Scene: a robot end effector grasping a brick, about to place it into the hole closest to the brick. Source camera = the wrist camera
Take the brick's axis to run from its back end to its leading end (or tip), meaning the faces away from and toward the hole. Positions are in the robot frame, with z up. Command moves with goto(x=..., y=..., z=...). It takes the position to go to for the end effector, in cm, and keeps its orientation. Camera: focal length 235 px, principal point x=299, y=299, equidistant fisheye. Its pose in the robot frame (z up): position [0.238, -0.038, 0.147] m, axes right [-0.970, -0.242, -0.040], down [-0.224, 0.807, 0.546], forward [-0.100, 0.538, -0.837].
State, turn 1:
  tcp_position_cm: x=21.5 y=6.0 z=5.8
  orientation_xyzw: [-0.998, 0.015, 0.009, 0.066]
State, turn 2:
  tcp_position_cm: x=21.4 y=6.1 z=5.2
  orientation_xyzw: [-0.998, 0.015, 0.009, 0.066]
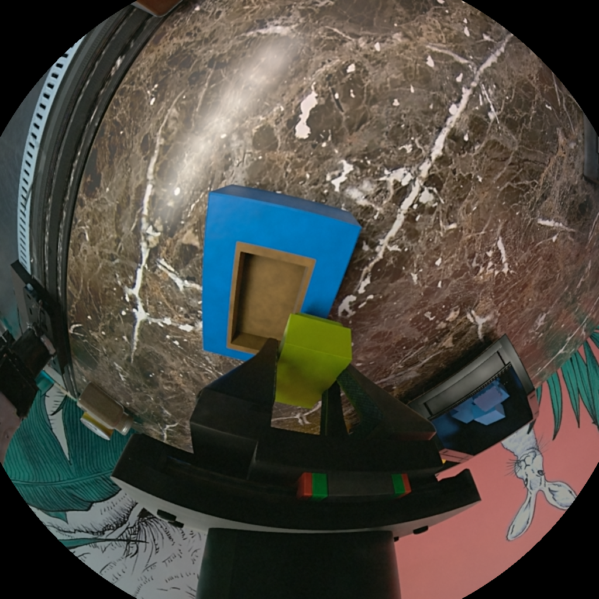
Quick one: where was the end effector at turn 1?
x=21.5 y=6.0 z=5.8
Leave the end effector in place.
goto(x=21.4, y=6.1, z=5.2)
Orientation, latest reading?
[-0.998, 0.015, 0.009, 0.066]
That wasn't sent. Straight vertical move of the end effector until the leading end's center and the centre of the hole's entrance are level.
goto(x=21.4, y=6.1, z=4.2)
